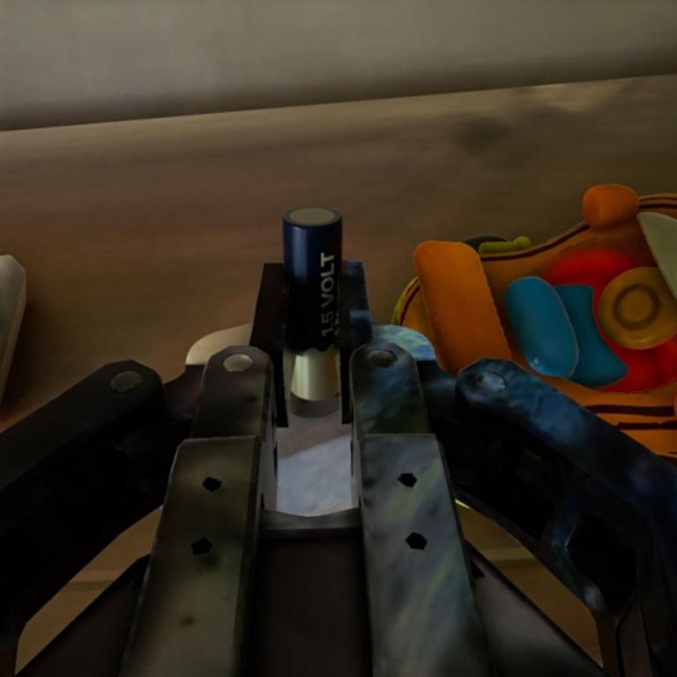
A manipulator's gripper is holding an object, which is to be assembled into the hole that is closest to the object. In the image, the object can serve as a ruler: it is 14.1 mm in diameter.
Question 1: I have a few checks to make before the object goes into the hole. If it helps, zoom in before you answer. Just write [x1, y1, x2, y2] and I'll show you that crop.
[150, 200, 420, 470]
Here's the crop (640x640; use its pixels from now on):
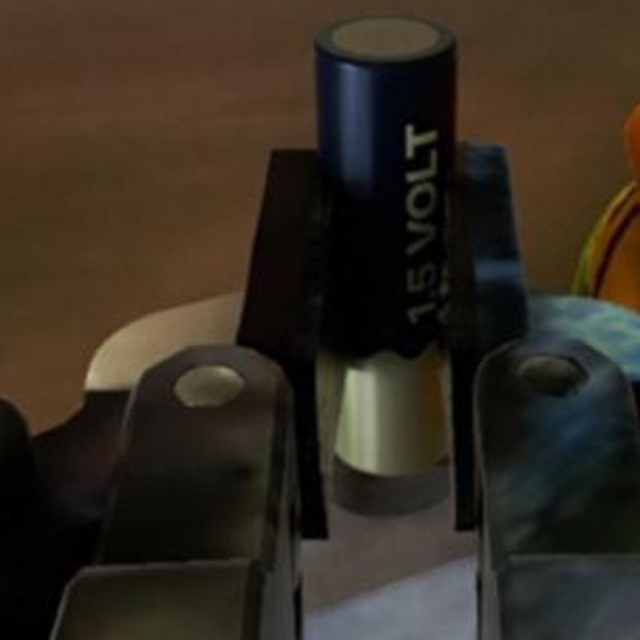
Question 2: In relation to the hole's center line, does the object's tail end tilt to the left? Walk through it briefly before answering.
Leading end at (392,447)
50 mm back along its center line: (385,40)
If it were straight, that would be at (295,63)
The difference has a component of 93.5 px to the right
At about 10.48 px/mm, that's 93.5 / 10.48 = 8.9 mm
Its tail end leans asin(8.9 / 50) = 10° that way, so its leading end points to the left
So: no
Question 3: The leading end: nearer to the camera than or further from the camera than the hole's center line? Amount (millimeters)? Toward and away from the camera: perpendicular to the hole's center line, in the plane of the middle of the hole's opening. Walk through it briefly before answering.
Leading end at (392,447), hole at (396,456)
Gap along the axis ≈ 2.2 mm
Pushed straight in, it lands at (396,460)
Its miss has a component of 3.5 px nearer to the camera
Scale that way ≈ 5.69 px/mm
Offset = 3.5 / 5.69 = 0.6 mm
So: nearer, 0.6 mm
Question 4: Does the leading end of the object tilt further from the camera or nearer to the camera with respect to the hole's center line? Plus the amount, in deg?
nearer, 3 deg
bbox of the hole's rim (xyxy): [316, 401, 477, 517]
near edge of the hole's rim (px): (411,513)
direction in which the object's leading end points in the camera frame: [-0.01, 0.84, 0.55]
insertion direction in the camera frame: [0.16, 0.78, 0.61]
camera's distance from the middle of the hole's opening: 15.3 cm
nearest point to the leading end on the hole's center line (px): (393,443)
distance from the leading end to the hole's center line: 0.7 mm
